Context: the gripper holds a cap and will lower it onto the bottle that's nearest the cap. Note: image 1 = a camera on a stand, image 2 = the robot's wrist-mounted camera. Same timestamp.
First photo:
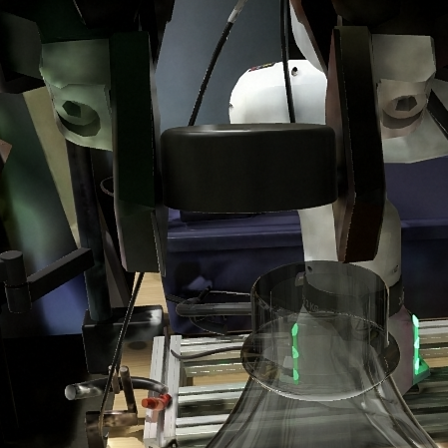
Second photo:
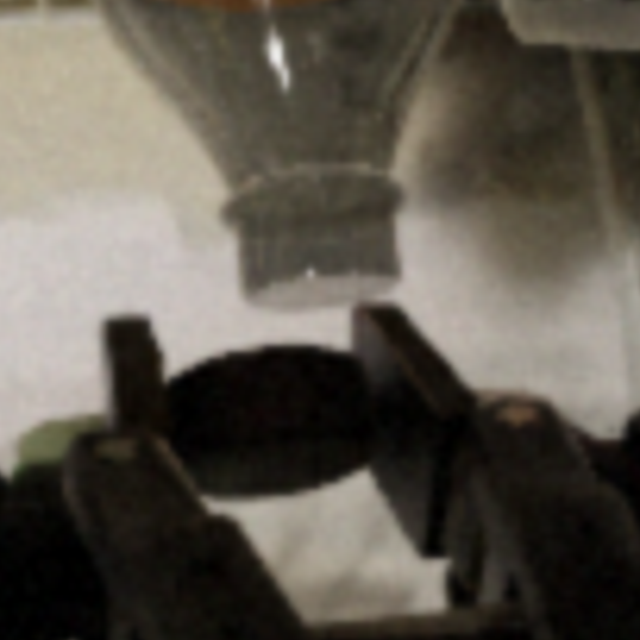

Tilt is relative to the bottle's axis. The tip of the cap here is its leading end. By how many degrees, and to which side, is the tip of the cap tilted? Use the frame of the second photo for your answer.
4° to the left

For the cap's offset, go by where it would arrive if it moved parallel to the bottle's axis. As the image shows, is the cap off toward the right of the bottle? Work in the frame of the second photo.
No

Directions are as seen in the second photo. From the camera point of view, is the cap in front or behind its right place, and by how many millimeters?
In front, 7.0 mm

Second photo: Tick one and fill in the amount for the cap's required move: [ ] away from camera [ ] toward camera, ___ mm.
Away from camera, 7.0 mm

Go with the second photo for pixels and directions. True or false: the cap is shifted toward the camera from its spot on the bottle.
True

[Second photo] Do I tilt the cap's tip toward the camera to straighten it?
Yes.

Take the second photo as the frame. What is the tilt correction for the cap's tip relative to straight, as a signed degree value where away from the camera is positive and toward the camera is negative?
-12°

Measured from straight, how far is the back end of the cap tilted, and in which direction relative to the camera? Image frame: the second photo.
12°, toward the camera
